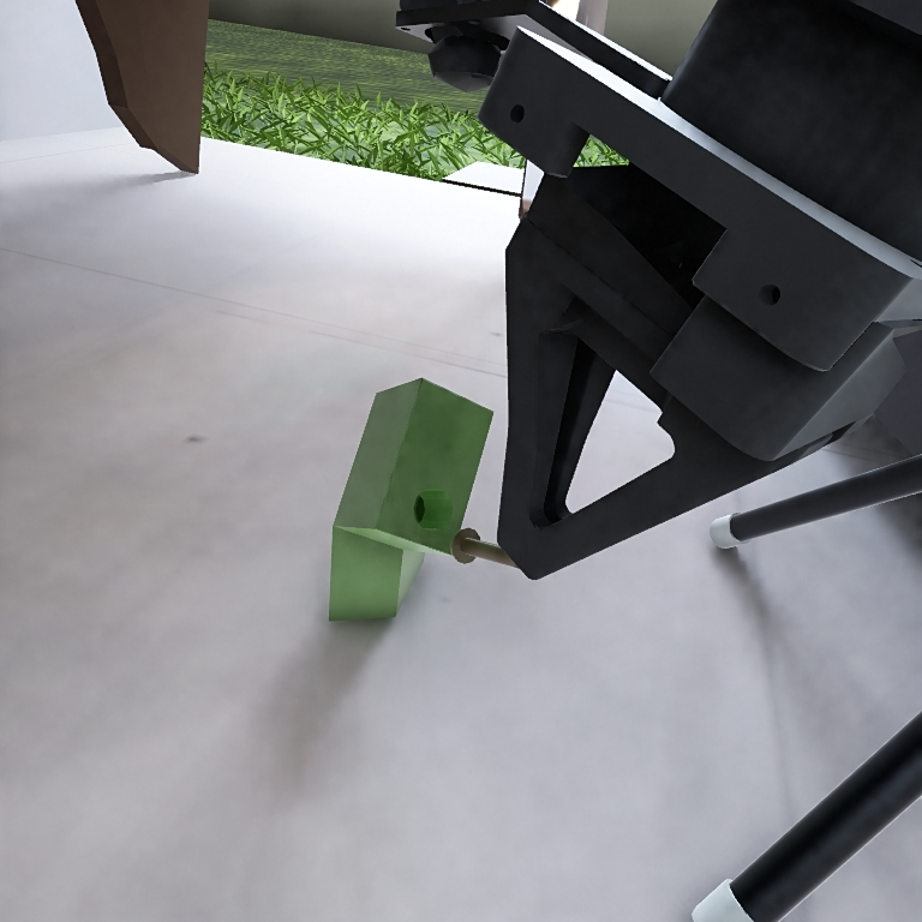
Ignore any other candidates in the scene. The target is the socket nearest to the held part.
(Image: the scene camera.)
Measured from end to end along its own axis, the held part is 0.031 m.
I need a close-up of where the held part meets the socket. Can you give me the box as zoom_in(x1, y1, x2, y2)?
zoom_in(390, 450, 560, 620)
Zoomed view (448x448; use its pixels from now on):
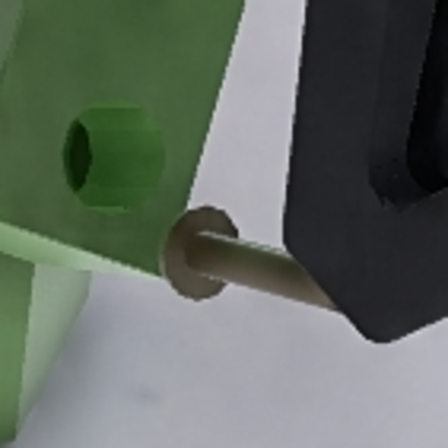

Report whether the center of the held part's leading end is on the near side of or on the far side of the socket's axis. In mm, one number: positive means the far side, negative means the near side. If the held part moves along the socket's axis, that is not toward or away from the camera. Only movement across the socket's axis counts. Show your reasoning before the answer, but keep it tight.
Leading end at [186, 248], socket at [114, 156]
Gap along the axis ≈ 12.8 mm
Pushed straight in, it lands at [130, 243]
Its miss has a component of 20.7 px to the far side
Scale that way ≈ 7.71 px/mm
Offset = 20.7 / 7.71 = 2.7 mm
=> +2.7

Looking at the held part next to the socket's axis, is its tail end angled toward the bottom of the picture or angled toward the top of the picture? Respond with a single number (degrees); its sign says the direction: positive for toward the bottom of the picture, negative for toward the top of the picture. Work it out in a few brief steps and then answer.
Leading end at [186, 248]
20 mm back along its center line: [303, 278]
If it were straight, that would be at [287, 259]
The difference has a component of 19.3 px toward the bottom of the picture
At about 10.12 px/mm, that's 19.3 / 10.12 = 1.9 mm
Its tail end leans asin(1.9 / 20) = 5° that way, so its leading end points toward the top of the picture
=> +5

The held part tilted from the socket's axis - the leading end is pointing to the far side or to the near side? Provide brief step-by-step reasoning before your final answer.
If it were straight, the held part would be seen about 30° from end-on
It's seen about 37° from end-on
Its tail end leans 37 - 30 = 7° to the far side, so its leading end points to the near side
=> Near side
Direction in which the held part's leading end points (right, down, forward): [-0.58, -0.05, 0.81]
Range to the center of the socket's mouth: 21.4 cm
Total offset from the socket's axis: 10.1 mm
